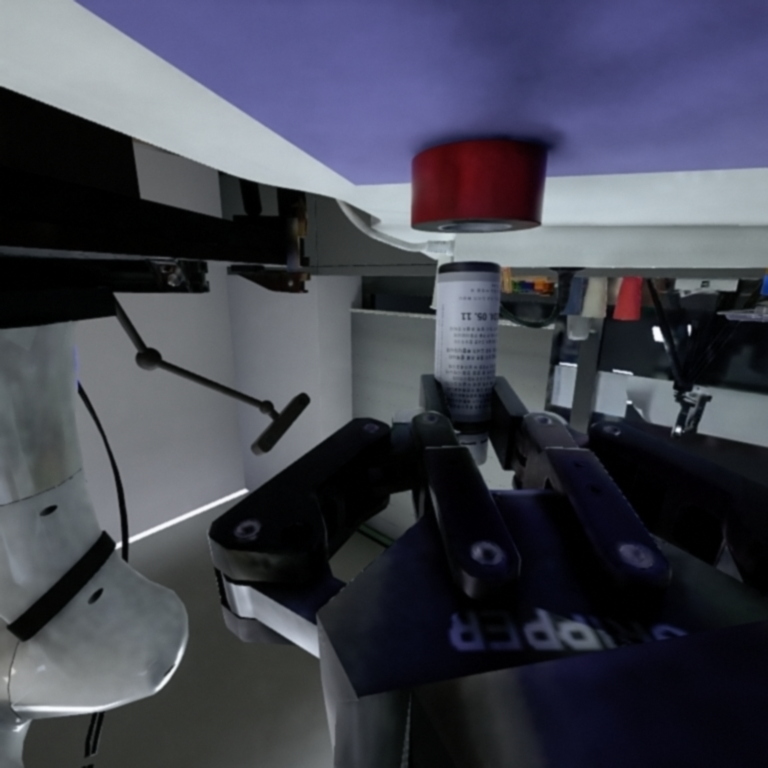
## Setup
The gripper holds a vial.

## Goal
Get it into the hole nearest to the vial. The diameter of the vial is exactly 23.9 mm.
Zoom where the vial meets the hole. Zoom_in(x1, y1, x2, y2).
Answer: zoom_in(320, 190, 690, 560)
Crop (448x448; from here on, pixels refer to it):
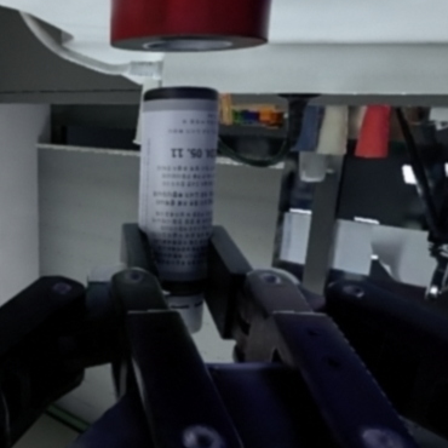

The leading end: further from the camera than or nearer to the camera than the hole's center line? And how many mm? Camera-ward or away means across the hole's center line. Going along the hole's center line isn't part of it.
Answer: Can't tell exactly from this view: somewhere between 25 mm nearer and 8 mm nearer. I'd look again from closer, or from another side.

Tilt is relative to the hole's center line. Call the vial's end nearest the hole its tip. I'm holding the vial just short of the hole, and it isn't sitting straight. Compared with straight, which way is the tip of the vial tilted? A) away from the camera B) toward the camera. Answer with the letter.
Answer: A

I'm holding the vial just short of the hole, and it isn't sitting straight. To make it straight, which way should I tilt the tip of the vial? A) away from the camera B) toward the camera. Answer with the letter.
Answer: B

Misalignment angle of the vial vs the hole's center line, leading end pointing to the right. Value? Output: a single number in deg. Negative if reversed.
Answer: -1

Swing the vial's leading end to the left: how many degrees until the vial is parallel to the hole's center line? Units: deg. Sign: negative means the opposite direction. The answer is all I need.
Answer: -1

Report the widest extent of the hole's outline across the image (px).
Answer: 81 px

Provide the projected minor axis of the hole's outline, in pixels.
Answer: 8 px

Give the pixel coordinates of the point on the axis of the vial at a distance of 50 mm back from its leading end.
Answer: (173,245)

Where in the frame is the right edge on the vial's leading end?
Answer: (219,89)

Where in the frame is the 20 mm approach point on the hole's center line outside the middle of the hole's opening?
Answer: (183,106)

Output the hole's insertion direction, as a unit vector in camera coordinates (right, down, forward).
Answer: [0.00, -0.96, -0.27]

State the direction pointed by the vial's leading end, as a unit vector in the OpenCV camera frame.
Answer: [0.01, -0.98, -0.18]

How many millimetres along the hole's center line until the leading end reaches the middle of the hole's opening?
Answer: 15 mm

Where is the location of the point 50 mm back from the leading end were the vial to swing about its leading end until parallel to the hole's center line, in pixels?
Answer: (172,242)

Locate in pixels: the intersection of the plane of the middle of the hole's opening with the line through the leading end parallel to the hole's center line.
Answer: (184,40)
